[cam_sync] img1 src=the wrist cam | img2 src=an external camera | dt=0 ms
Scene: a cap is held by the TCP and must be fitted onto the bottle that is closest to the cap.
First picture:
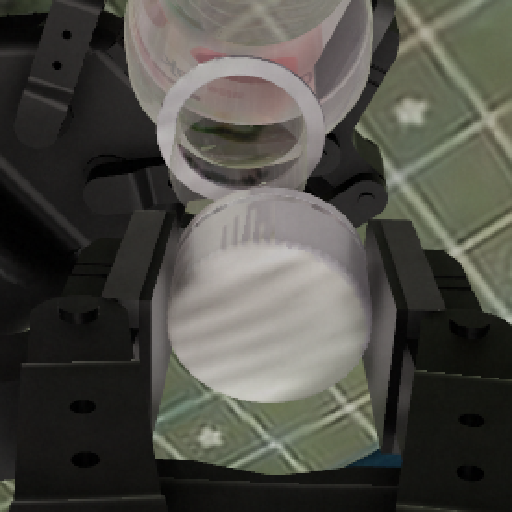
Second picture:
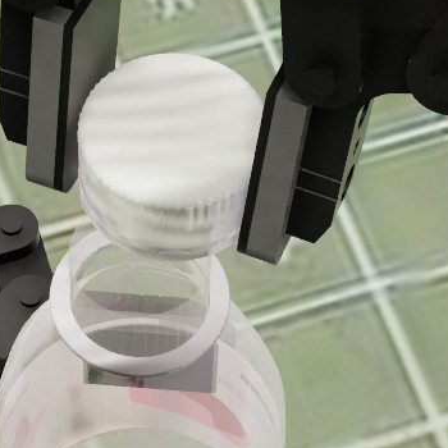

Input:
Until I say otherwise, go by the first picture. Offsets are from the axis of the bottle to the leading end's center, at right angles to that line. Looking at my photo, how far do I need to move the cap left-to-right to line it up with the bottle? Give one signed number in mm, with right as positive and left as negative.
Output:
-6.3 mm

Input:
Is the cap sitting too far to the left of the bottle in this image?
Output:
No

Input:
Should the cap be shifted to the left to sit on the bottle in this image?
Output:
Yes

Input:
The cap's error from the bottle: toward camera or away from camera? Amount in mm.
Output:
Away from camera, 1.5 mm.
